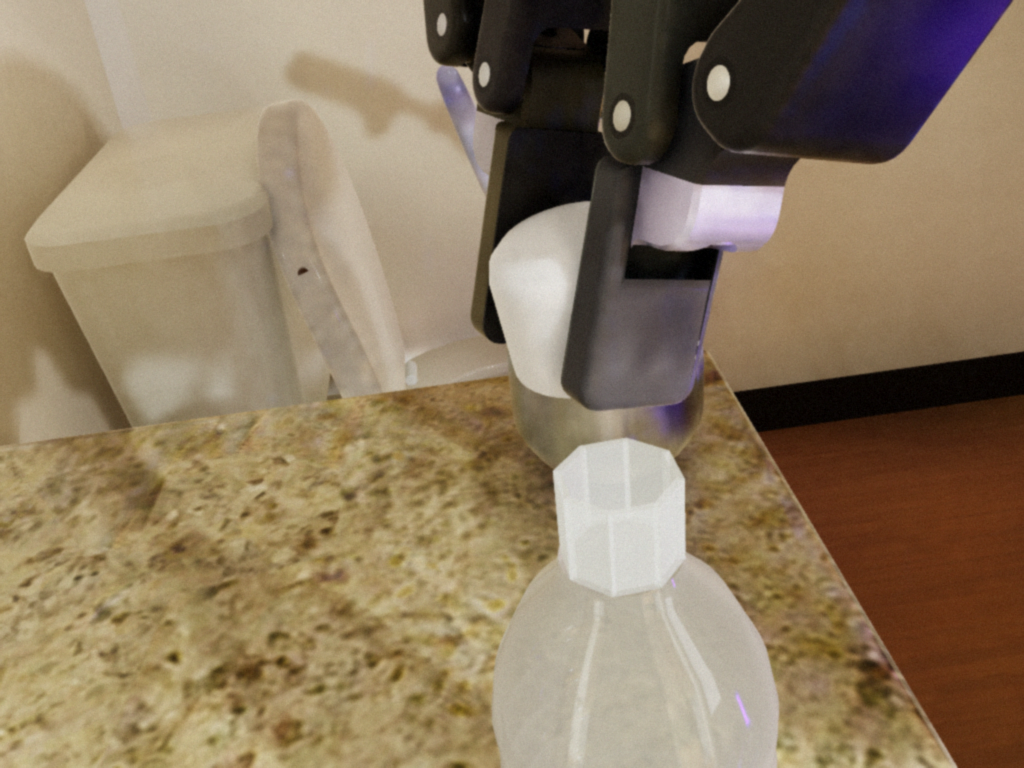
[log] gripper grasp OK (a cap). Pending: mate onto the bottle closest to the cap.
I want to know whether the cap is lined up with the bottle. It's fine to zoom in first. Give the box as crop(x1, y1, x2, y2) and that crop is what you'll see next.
crop(400, 120, 850, 570)
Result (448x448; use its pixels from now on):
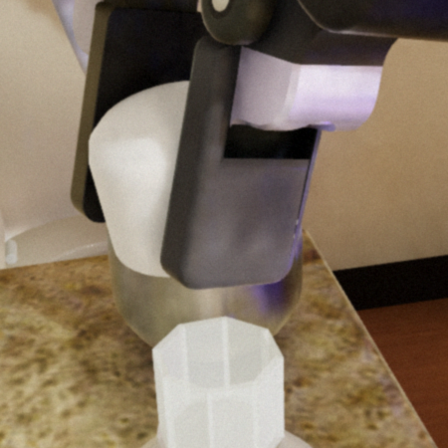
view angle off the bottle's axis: 54.1°
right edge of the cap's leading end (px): [276, 212]
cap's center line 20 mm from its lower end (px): [168, 126]
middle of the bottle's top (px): [216, 353]
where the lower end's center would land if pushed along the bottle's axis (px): [199, 331]
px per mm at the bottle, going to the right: 5.7
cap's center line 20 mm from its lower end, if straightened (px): [186, 120]
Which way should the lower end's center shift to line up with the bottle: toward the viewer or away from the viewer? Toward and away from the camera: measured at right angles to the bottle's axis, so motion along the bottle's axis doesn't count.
toward
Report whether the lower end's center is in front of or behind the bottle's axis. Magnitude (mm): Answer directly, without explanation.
behind, 7 mm
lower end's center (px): [193, 228]
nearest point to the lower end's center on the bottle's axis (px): [210, 247]
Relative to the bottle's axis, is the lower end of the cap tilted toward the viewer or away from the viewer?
away
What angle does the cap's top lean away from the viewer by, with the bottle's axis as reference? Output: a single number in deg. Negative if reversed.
-3.8
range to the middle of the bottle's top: 17.5 cm
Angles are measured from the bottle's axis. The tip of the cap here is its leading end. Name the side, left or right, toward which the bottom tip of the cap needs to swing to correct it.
left
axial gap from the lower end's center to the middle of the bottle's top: 22 mm
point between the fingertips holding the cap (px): [175, 243]
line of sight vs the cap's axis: 58.1°
